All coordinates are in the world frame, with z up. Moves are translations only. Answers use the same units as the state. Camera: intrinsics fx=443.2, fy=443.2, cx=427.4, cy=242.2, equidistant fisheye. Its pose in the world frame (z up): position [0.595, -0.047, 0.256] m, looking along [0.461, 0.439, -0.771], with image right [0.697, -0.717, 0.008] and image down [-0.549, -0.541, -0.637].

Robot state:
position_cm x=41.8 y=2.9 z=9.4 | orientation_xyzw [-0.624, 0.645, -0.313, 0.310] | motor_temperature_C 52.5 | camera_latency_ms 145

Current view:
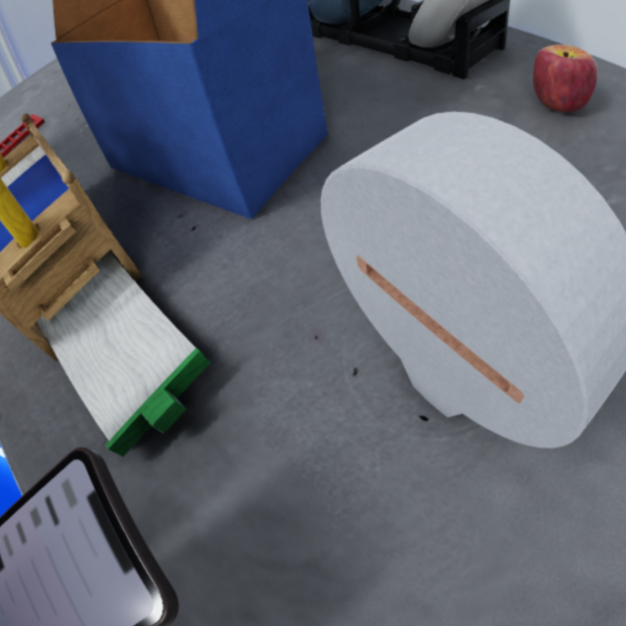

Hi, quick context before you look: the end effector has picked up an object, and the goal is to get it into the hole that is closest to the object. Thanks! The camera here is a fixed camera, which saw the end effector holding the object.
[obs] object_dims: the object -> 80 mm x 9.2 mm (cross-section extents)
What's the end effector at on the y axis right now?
2.9
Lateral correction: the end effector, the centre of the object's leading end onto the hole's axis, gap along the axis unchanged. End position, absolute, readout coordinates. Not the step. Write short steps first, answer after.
Now at x=41.8 y=2.9 z=9.4
Move by x=0.0 y=-1.5 z=-0.4
x: 41.8 + 0.0 = 41.8
y: 2.9 - 1.5 = 1.4
z: 9.4 - 0.4 = 9.0
Answer: x=41.8 y=1.4 z=9.0
